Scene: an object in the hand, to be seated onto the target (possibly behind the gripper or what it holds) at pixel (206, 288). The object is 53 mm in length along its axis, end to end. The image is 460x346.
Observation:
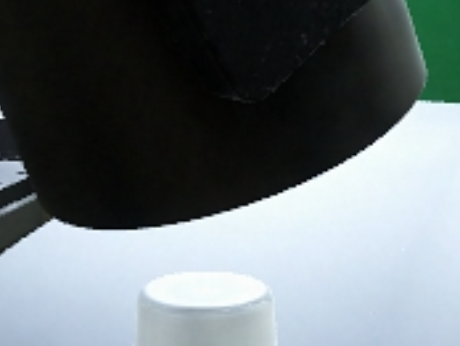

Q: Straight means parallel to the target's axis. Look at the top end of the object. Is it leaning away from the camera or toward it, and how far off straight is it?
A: Toward the camera, 11 degrees
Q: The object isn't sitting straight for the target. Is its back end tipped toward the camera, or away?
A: Toward
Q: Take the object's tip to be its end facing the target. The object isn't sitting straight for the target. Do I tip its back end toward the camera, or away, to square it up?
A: Away
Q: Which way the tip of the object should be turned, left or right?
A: It should be turned to the left.
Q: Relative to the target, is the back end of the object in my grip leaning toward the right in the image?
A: No
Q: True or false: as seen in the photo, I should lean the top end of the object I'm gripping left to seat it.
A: False
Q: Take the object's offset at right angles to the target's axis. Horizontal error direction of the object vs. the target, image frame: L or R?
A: R
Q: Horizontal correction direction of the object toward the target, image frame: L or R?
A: L
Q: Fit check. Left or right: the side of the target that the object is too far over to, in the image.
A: Right
